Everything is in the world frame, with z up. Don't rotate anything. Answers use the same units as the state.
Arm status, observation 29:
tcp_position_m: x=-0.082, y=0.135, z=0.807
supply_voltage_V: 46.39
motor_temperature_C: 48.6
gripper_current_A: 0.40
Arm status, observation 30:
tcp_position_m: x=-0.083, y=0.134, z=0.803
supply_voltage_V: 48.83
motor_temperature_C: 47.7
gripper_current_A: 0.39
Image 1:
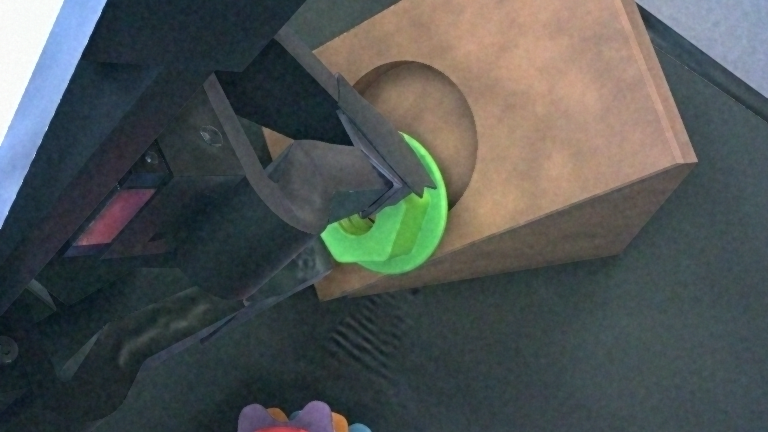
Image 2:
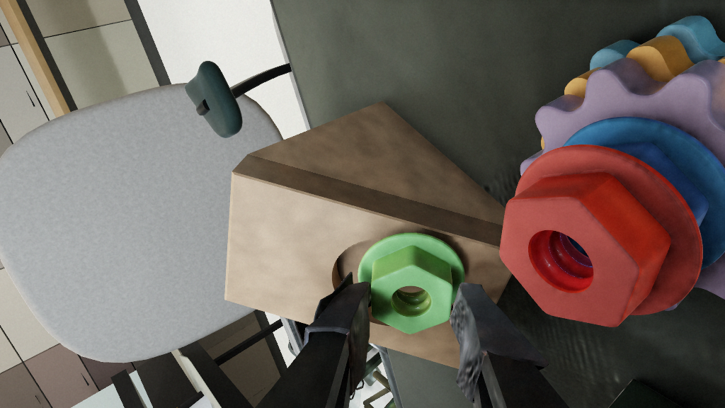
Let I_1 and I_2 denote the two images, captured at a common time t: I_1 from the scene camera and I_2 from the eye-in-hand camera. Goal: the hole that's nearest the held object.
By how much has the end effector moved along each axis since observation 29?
x=-0.001, y=-0.001, z=-0.004
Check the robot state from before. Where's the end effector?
x=-0.083, y=0.134, z=0.803
